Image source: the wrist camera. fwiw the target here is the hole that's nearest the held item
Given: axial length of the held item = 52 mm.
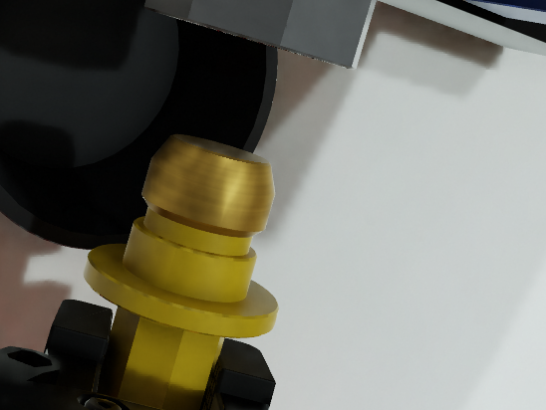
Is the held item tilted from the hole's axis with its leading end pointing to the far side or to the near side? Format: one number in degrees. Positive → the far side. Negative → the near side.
+1.2

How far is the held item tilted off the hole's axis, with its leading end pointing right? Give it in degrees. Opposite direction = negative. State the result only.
-0.6
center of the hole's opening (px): (251, 40)
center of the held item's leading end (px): (221, 148)
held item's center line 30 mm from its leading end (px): (163, 351)
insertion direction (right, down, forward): [0.28, -0.96, -0.03]
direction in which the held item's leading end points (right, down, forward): [0.27, -0.96, -0.01]
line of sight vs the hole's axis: 89.8°
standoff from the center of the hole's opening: 16 mm
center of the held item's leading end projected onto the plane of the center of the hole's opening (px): (252, 40)
